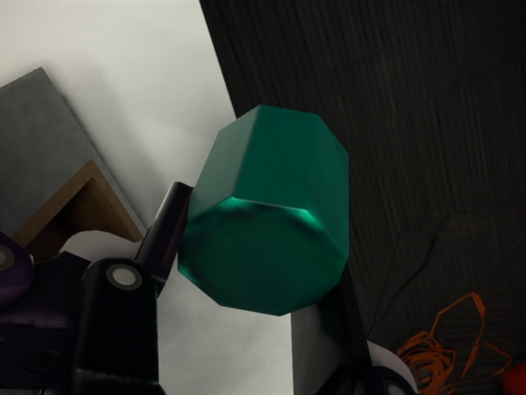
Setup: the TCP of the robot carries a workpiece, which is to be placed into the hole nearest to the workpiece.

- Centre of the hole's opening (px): (97, 264)
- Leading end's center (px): (216, 233)
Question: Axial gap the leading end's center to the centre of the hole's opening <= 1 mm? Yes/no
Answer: No
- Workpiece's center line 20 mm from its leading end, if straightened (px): (282, 215)
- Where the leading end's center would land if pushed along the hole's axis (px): (108, 263)
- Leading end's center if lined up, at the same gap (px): (208, 232)
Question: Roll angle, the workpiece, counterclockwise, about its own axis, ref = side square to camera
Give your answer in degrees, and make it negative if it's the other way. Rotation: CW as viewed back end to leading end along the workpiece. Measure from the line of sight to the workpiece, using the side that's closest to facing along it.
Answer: 32
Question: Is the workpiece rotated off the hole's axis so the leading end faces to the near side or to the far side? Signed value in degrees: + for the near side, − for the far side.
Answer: -12
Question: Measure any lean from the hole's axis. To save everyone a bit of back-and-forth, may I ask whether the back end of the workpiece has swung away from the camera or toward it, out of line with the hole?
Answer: Toward
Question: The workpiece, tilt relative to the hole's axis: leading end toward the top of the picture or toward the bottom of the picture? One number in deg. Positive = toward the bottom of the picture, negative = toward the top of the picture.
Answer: 9
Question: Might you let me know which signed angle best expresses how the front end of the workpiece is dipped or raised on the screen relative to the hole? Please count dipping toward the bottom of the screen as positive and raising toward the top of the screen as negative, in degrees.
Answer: +9°
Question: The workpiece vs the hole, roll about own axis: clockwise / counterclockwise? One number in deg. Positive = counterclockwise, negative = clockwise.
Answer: 7
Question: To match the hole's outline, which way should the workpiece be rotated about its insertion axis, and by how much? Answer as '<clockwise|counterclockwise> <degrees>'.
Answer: clockwise 7
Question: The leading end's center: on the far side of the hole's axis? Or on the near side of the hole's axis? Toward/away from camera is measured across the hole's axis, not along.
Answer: Far side
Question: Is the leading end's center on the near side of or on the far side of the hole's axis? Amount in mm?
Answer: 4.8 mm to the far side
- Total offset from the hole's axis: 4.8 mm
